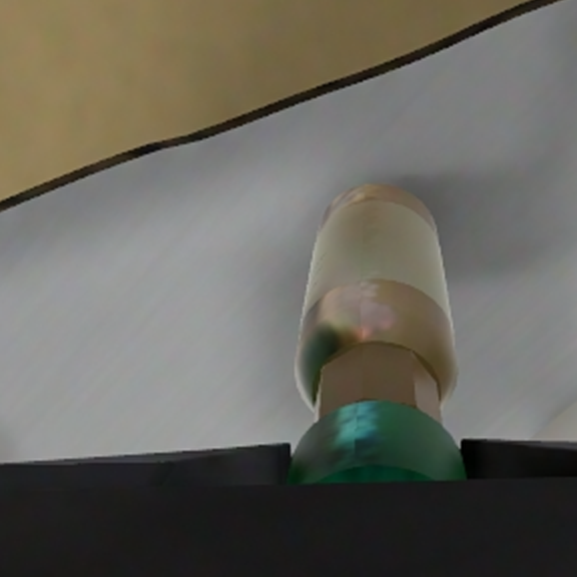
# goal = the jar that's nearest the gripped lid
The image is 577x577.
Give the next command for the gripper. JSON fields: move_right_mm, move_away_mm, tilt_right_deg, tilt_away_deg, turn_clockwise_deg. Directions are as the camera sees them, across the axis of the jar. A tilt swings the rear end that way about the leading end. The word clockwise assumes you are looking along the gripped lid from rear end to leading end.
{"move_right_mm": 0.0, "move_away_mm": 3.6, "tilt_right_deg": 0, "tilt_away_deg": 10, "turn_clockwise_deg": 0}
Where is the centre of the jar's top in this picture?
[376, 451]
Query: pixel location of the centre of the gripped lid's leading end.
[377, 478]
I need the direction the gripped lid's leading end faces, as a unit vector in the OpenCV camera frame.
[-0.04, -0.29, 0.95]
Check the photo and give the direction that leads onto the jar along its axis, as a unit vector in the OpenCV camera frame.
[-0.04, -0.45, 0.89]
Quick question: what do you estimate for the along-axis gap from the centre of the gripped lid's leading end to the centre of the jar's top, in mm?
11.5 mm
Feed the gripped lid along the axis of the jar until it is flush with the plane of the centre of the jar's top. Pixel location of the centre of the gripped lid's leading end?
[376, 437]
